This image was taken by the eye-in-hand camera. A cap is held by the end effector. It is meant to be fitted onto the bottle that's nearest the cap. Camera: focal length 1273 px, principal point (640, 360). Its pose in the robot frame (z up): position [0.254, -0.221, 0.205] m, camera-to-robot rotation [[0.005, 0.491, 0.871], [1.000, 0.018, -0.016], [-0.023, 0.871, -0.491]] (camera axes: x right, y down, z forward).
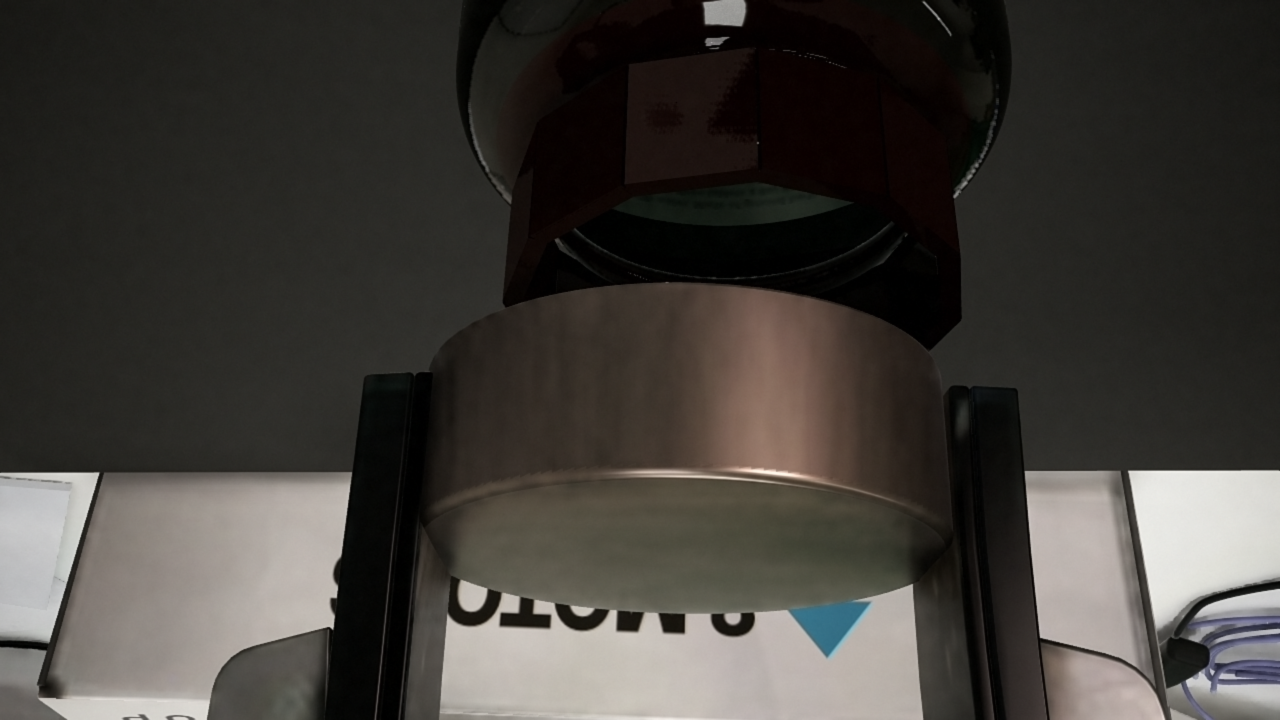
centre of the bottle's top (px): (732, 312)
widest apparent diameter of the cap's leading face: 512 px
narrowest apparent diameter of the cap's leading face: 192 px
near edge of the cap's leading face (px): (676, 280)
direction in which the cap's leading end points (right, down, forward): [0.02, -0.92, 0.39]
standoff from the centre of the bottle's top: 6.4 mm
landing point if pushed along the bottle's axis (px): (683, 343)
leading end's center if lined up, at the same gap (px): (733, 364)

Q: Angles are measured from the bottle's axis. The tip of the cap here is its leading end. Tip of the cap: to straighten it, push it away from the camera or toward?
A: Away

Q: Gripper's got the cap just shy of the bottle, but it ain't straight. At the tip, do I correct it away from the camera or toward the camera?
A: Away

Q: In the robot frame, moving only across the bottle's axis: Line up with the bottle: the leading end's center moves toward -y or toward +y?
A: +y

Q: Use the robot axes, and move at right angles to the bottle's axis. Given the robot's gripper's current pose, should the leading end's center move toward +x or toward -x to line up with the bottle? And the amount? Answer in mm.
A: 6.8 mm -x

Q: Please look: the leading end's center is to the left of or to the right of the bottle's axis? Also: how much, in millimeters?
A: 5.4 mm left

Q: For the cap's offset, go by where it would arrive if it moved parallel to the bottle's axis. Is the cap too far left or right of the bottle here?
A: left

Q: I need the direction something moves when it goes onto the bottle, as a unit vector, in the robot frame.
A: [0.00, 0.00, -1.00]

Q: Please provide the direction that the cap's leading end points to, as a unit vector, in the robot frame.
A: [-0.11, 0.00, -0.99]

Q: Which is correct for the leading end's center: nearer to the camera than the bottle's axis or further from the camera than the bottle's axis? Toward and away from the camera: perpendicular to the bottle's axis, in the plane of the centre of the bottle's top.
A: further

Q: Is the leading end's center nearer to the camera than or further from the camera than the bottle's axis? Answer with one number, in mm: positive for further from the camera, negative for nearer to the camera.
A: 6.6

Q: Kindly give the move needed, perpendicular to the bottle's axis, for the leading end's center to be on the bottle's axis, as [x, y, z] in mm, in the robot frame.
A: [-6.8, 5.1, 0.0]
